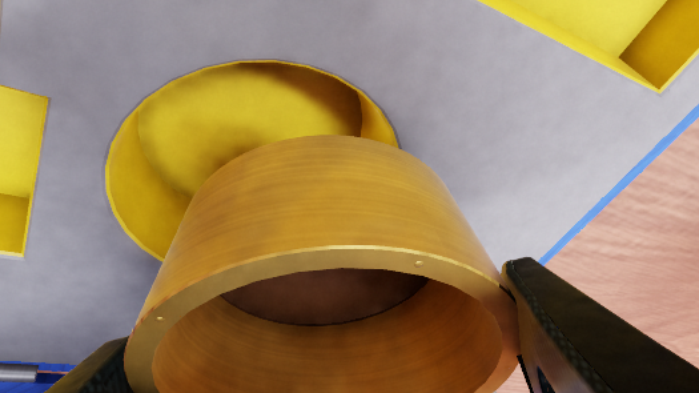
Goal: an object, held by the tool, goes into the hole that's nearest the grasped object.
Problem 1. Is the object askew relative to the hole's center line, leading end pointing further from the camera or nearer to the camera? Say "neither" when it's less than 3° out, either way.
neither
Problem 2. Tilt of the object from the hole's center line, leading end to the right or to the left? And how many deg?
Right, 7°
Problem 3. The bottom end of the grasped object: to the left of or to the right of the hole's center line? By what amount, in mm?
Right, 9.9 mm
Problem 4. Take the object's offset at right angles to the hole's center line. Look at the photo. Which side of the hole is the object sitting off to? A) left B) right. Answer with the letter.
B
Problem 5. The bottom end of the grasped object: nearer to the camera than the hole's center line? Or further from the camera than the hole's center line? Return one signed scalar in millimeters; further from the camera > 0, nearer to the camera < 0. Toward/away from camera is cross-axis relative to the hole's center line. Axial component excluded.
0.4
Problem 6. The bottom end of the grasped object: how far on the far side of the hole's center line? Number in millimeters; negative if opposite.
0.4
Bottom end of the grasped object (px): (323, 242)
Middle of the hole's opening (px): (263, 192)
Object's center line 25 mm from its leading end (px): (331, 368)
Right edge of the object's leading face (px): (456, 229)
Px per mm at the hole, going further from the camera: 3.6
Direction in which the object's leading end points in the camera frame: [-0.09, -0.68, 0.73]
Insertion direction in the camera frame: [-0.20, -0.67, 0.72]
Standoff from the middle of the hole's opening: 15.9 mm
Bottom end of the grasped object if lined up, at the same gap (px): (270, 250)
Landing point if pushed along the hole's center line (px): (310, 186)
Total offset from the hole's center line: 9.9 mm
